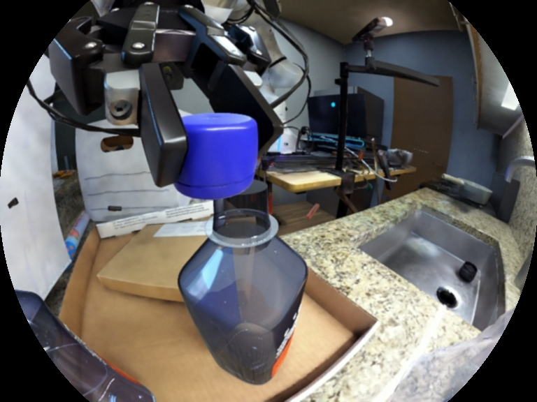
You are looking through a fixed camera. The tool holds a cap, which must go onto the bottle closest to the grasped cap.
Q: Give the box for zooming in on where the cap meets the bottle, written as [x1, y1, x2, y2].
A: [100, 50, 310, 260]
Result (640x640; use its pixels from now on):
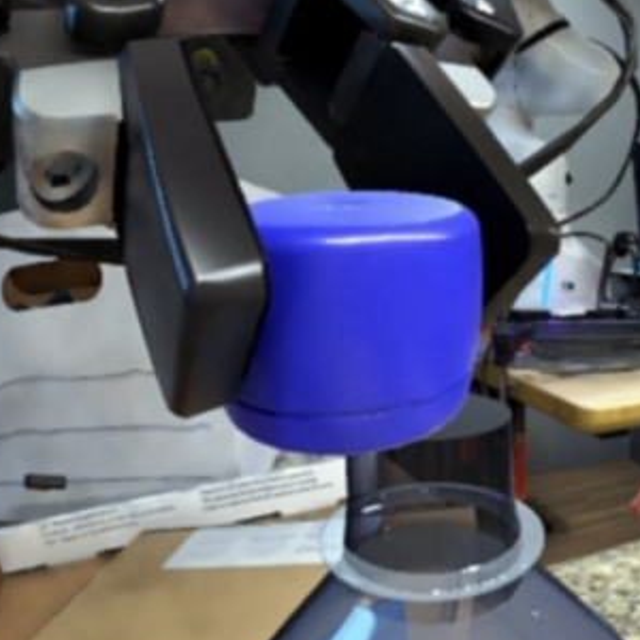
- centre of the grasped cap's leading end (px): [345, 391]
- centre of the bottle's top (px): [428, 411]
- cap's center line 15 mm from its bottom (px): [341, 267]
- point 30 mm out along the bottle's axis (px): [428, 184]
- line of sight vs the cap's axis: 63 deg
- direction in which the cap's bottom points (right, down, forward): [-0.09, 0.83, 0.55]
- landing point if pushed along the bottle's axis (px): [348, 433]

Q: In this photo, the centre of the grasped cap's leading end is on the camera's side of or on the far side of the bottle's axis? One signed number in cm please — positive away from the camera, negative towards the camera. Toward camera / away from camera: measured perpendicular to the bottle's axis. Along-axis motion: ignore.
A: -0.76

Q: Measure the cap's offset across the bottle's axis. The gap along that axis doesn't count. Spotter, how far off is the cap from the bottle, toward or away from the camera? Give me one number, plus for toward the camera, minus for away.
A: +7.6 mm

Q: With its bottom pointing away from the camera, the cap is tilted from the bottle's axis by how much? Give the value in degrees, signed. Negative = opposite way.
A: 12

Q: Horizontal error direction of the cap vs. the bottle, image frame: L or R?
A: L

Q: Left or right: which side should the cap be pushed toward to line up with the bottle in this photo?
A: right
